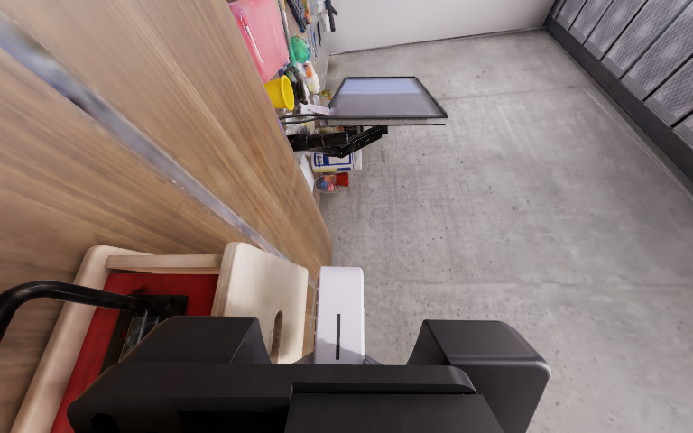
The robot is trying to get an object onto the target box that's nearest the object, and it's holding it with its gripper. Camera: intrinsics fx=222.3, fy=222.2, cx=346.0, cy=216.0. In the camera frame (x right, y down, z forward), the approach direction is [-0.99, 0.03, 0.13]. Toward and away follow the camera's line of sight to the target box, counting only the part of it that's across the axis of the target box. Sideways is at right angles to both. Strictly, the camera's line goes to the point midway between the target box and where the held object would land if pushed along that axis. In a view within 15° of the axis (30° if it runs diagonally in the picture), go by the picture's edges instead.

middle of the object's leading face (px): x=320, y=325
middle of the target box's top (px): x=275, y=350
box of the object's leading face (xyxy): [307, 264, 325, 425]
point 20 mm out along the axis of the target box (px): x=299, y=351
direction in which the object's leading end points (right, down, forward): [-1.00, -0.03, -0.03]
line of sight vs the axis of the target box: 67.7 degrees
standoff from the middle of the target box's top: 41.0 mm
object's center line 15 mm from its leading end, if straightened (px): x=339, y=326
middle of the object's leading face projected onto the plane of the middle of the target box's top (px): x=268, y=324

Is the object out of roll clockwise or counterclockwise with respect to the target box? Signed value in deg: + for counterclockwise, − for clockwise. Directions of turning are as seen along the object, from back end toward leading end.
-0.7

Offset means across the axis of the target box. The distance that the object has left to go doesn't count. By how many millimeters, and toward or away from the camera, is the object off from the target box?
23.2 mm toward the camera.

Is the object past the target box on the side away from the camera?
No

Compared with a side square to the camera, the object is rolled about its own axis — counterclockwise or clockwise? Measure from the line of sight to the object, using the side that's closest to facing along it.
counterclockwise

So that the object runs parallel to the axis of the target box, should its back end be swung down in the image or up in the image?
down

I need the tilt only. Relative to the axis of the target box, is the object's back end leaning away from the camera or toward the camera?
away
